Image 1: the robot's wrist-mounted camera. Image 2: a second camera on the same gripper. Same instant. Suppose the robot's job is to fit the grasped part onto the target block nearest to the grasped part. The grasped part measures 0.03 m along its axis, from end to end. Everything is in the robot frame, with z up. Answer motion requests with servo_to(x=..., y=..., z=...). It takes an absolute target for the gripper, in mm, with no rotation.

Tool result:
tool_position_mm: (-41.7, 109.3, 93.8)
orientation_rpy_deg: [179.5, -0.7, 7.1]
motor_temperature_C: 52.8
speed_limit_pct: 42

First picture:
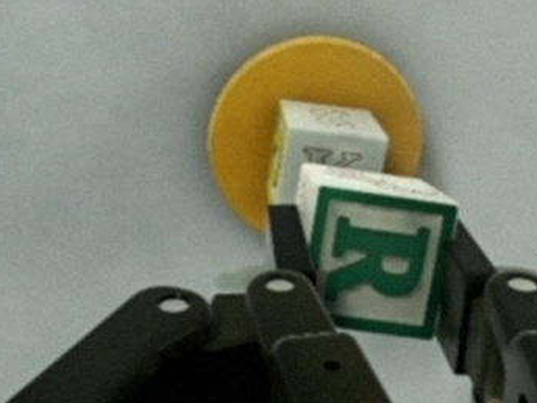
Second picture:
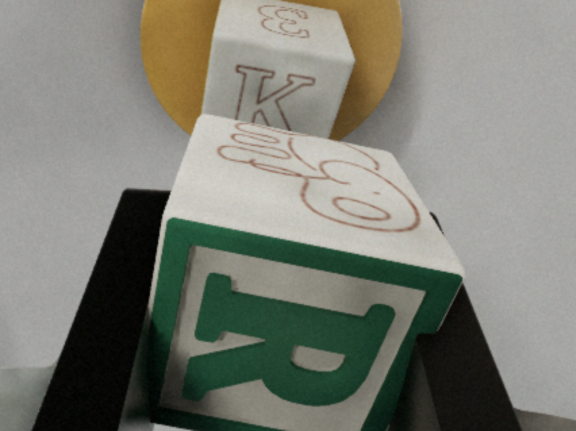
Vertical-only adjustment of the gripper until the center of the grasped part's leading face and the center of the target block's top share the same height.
servo_to(x=-41.7, y=109.3, z=58.3)
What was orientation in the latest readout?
[179.5, -0.7, 7.1]
